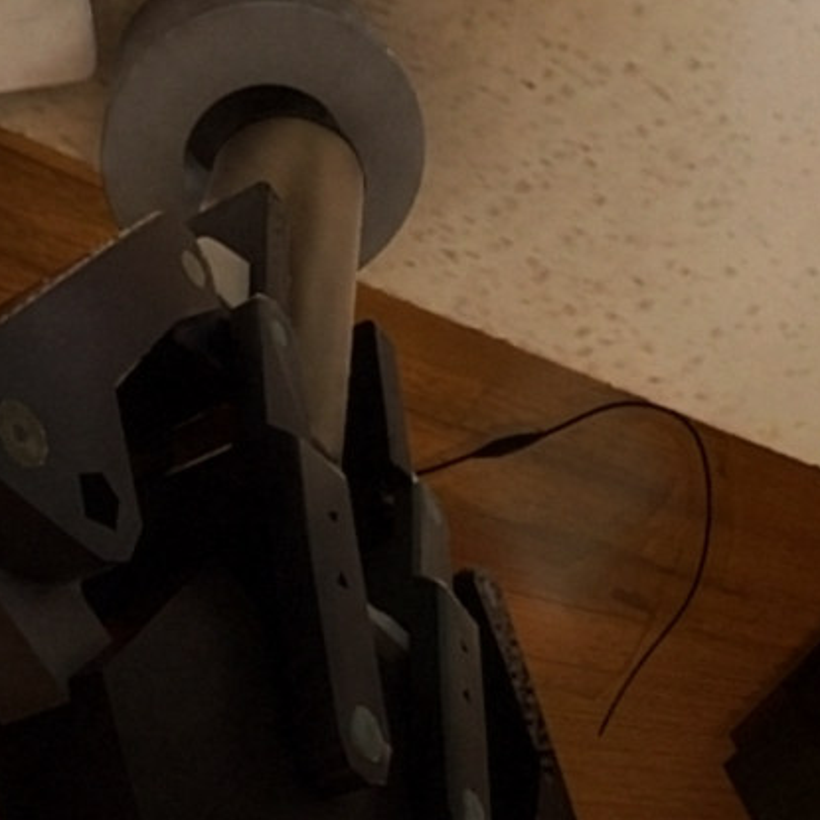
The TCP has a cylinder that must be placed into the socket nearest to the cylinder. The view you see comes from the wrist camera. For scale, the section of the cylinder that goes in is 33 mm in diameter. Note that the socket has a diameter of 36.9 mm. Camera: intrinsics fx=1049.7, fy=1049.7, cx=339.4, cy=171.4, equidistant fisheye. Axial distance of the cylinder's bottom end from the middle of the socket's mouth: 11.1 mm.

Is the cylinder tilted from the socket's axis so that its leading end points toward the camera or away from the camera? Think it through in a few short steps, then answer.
Leading end at x=288, y=176
10 mm back along its center line: x=283, y=204
If it were straight, that would be at x=294, y=196
The difference has a component of 6.5 px away from the camera
At about 4.41 px/mm, that's 6.5 / 4.41 = 1.5 mm
Its tail end leans asin(1.5 / 10) = 9° that way, so its leading end points toward the camera
So: Toward
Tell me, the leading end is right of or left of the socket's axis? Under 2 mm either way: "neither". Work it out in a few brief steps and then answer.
Leading end at x=288, y=176, socket at x=265, y=162
Gap along the axis ≈ 11.1 mm
Pushed straight in, it lands at x=282, y=156
Its miss has a component of 18.6 px right
Scale that way ≈ 4.51 px/mm
Offset = 18.6 / 4.51 = 4.1 mm
So: Right
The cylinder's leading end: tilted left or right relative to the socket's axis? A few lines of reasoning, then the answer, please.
Leading end at x=288, y=176
10 mm back along its center line: x=283, y=204
If it were straight, that would be at x=294, y=196
The difference has a component of 13.0 px left
At about 4.91 px/mm, that's 13.0 / 4.91 = 2.6 mm
Its tail end leans asin(2.6 / 10) = 15° that way, so its leading end points right
So: Right
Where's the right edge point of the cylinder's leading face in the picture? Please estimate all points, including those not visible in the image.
x=365, y=167
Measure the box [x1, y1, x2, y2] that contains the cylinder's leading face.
[212, 110, 365, 236]
